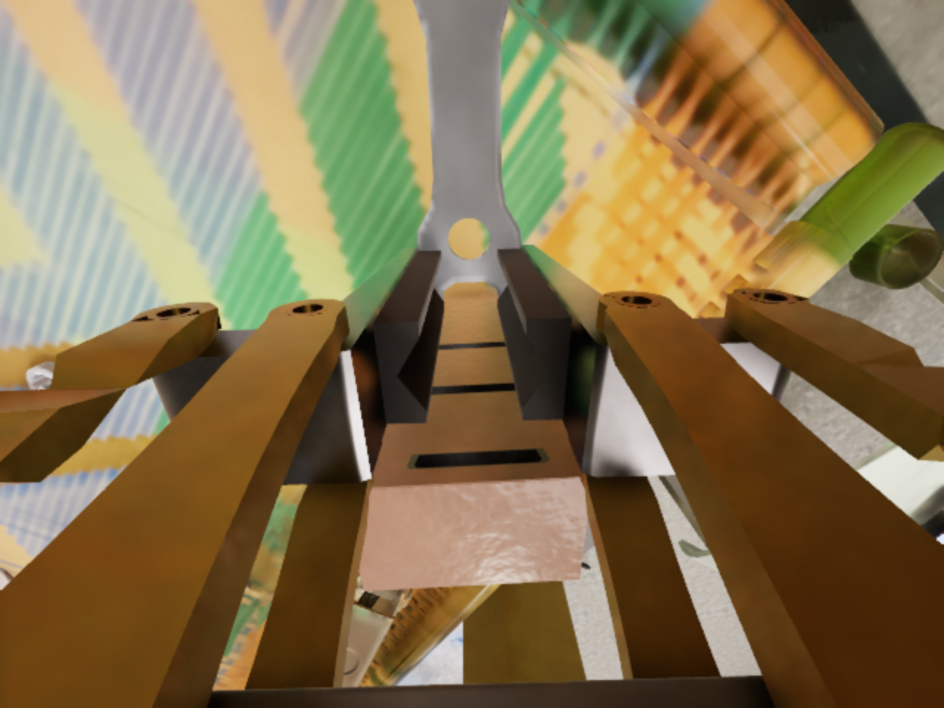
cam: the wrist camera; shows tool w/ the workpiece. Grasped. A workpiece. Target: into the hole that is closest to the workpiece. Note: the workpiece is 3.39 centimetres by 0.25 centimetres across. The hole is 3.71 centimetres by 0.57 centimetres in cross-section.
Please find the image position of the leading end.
(471, 310)
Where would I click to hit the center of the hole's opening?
(473, 388)
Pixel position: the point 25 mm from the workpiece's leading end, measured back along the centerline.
(468, 237)
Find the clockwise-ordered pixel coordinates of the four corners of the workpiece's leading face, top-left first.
(431, 309), (511, 307), (512, 310), (430, 312)
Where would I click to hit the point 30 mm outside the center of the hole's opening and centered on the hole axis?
(470, 315)
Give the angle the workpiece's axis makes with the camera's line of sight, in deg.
66
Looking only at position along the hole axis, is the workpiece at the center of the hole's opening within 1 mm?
no
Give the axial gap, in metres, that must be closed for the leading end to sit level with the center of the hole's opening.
0.0320 m
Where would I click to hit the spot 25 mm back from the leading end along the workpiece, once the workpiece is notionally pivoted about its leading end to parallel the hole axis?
(467, 236)
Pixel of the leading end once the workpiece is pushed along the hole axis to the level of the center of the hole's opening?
(474, 388)
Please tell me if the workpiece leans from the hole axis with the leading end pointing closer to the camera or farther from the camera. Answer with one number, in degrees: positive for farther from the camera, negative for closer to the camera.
+4
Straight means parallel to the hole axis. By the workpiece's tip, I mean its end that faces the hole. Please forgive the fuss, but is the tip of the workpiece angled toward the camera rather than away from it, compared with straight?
No
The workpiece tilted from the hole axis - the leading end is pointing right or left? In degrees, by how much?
1 deg left
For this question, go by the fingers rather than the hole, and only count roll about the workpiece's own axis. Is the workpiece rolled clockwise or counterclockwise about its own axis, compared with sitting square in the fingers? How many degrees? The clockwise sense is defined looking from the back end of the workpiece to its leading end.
1 deg clockwise
